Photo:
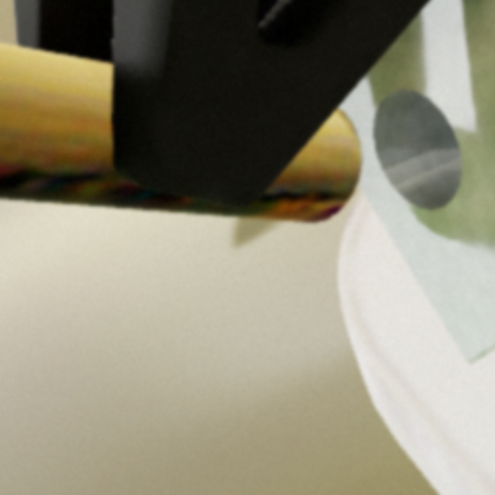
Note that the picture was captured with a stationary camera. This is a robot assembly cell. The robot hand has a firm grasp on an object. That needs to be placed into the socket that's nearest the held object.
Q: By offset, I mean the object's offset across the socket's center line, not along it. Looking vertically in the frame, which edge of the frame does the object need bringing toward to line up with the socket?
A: The bottom edge

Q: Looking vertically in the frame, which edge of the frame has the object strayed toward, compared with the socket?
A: The top edge

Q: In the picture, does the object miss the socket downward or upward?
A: It misses upward in the picture.

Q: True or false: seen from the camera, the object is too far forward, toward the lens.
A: True

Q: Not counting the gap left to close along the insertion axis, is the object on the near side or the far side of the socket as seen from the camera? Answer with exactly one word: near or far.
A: near

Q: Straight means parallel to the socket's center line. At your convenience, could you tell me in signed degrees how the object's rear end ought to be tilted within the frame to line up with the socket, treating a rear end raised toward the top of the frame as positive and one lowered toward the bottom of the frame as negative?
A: -20.2°

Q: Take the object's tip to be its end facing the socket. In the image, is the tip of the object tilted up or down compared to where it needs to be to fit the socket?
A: down

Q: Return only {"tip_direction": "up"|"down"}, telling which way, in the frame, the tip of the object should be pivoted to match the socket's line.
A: {"tip_direction": "up"}

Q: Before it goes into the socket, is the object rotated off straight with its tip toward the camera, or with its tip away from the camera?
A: It's rotated with its tip away from the camera.
